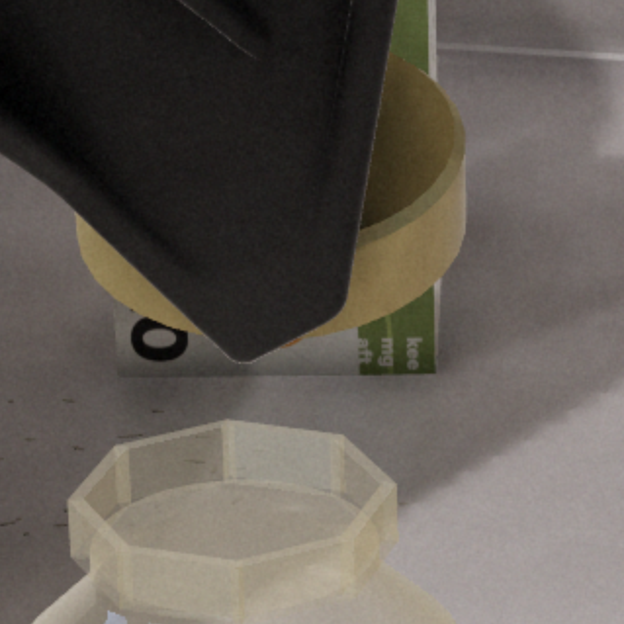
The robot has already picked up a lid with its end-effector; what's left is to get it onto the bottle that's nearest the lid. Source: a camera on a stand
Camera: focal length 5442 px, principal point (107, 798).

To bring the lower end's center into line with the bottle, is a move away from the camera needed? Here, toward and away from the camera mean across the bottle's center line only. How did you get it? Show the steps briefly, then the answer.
Lower end at (271, 221), bottle at (232, 492)
Gap along the axis ≈ 24.9 mm
Pushed straight on, it lands at (280, 456)
Its miss has a component of 33.5 px away from the camera
Scale that way ≈ 4.66 px/mm
Offset = 33.5 / 4.66 = 7.2 mm
So: no

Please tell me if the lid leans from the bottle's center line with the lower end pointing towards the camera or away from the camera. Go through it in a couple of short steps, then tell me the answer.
If it were straight, the lid would be seen about 66° from end-on
It's seen about 54° from end-on
Its upper end leans 66 - 54 = 12° towards the camera, so its lower end points away from the camera
So: away

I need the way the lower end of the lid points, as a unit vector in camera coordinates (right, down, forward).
[0.05, 0.74, 0.67]
